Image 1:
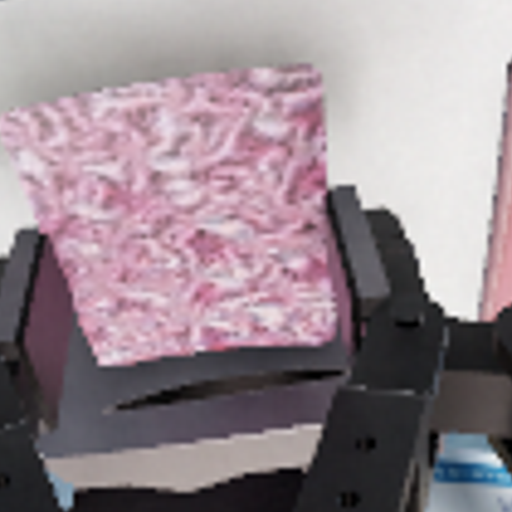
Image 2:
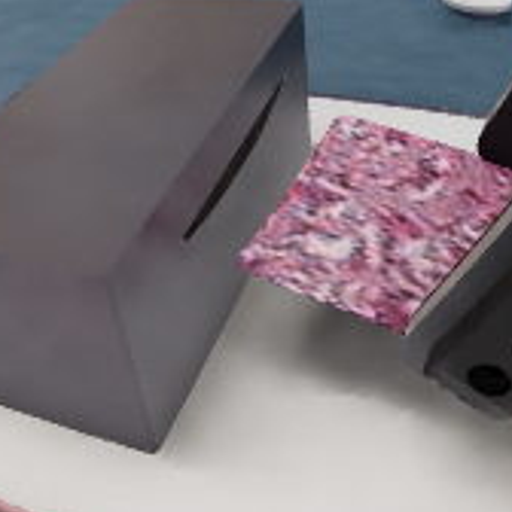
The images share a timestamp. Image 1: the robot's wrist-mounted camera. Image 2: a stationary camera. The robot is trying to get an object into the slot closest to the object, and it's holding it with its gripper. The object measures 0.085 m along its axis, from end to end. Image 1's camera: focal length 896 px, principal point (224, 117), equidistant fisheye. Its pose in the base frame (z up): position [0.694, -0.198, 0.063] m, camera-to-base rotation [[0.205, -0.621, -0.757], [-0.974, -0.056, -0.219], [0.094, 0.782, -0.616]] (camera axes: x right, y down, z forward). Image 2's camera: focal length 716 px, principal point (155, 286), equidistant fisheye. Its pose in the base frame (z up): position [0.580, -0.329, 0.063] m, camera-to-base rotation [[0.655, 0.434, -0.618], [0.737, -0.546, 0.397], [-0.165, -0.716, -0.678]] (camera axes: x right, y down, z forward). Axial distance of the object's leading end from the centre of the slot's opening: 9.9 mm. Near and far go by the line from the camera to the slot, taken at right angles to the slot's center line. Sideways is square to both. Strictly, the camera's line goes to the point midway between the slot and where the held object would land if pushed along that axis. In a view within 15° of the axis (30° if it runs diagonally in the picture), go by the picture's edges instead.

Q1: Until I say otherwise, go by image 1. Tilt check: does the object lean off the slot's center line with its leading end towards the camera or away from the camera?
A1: Towards
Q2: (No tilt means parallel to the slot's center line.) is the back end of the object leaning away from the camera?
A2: yes
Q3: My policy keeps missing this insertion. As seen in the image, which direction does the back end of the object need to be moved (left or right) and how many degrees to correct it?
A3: Left, 8 degrees
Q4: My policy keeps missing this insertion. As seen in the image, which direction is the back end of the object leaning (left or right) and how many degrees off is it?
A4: Right, 8 degrees
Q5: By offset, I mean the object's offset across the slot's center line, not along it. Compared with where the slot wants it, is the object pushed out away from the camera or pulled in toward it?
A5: Pushed out
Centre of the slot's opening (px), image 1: (226, 386)
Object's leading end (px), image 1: (217, 352)
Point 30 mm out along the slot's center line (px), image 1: (198, 339)
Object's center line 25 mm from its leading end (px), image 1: (202, 293)
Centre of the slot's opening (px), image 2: (242, 154)
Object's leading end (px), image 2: (291, 182)
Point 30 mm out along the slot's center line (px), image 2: (393, 175)
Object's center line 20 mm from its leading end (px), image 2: (388, 215)
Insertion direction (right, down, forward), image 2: [-0.89, -0.18, 0.41]
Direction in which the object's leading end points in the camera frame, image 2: [-0.86, -0.34, 0.37]
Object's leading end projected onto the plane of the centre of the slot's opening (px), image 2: (244, 176)
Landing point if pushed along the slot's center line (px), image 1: (225, 367)
